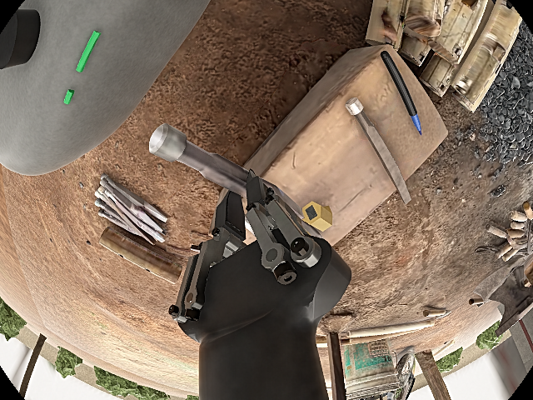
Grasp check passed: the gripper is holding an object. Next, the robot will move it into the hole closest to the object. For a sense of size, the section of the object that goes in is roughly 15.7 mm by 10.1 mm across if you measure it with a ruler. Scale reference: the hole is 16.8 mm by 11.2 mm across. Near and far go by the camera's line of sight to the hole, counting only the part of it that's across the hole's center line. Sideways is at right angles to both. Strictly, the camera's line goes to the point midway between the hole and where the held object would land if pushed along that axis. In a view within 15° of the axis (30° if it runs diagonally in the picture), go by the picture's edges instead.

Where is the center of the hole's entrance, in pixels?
(311, 212)

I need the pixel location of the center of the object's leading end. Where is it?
(301, 213)

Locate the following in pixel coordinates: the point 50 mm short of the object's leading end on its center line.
(284, 204)

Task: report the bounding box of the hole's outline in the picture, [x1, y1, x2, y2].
[305, 205, 316, 219]

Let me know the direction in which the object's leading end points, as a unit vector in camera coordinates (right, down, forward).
[0.51, 0.26, 0.82]

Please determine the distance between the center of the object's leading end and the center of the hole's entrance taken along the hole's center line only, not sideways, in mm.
19.4 mm

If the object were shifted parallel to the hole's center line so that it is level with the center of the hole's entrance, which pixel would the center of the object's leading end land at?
(308, 218)

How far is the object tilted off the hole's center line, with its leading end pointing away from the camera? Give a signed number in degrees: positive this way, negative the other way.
+11

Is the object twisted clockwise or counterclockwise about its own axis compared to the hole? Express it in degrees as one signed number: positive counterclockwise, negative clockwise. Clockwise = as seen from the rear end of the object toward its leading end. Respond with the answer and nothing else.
-9

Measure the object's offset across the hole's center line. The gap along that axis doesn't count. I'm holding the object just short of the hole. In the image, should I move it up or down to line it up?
up
